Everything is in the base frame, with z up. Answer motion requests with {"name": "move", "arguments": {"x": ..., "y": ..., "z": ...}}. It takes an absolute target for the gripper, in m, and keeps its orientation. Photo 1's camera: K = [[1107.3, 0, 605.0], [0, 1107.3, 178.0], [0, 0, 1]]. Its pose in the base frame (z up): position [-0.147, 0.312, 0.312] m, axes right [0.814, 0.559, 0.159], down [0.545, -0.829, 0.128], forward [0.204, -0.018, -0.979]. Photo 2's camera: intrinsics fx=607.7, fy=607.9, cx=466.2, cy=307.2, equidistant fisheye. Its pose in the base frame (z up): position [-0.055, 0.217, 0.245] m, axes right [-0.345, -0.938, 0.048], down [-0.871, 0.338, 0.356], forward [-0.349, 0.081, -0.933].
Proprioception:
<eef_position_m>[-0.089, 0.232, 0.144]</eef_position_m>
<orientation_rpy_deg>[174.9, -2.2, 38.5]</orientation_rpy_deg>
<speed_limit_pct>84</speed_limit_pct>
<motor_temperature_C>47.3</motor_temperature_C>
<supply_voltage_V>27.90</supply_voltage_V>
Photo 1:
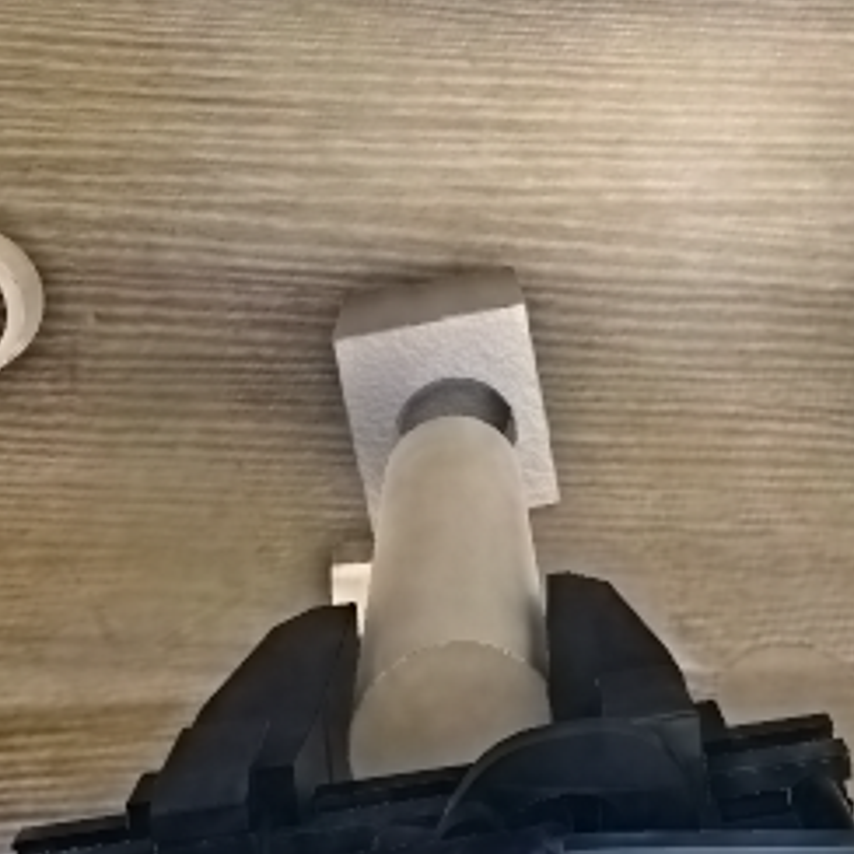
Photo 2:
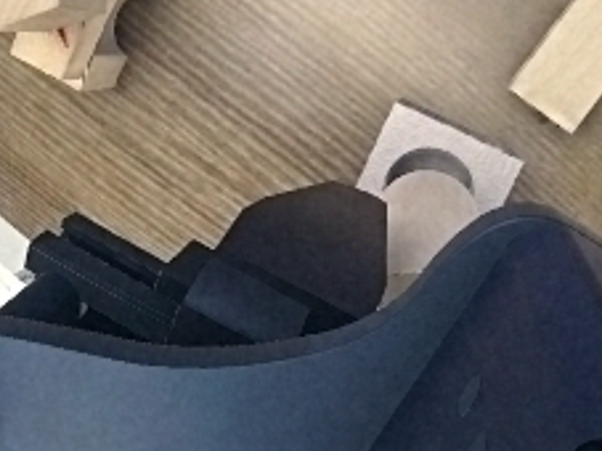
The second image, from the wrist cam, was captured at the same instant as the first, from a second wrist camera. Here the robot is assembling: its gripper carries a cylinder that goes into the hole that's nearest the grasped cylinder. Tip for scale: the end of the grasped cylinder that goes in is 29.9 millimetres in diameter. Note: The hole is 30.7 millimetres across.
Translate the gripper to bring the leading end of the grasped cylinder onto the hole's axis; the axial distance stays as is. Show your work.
Now at [-0.089, 0.232, 0.144]
Move by [0.002, -0.001, 0.000]
x: -0.089 + 0.002 = -0.087
y: 0.232 - 0.001 = 0.231
z: 0.144 + 0.000 = 0.144
Final answer: {"name": "move", "arguments": {"x": -0.087, "y": 0.231, "z": 0.144}}
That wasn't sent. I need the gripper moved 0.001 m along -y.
{"name": "move", "arguments": {"x": -0.089, "y": 0.231, "z": 0.144}}
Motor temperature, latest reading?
47.3 C
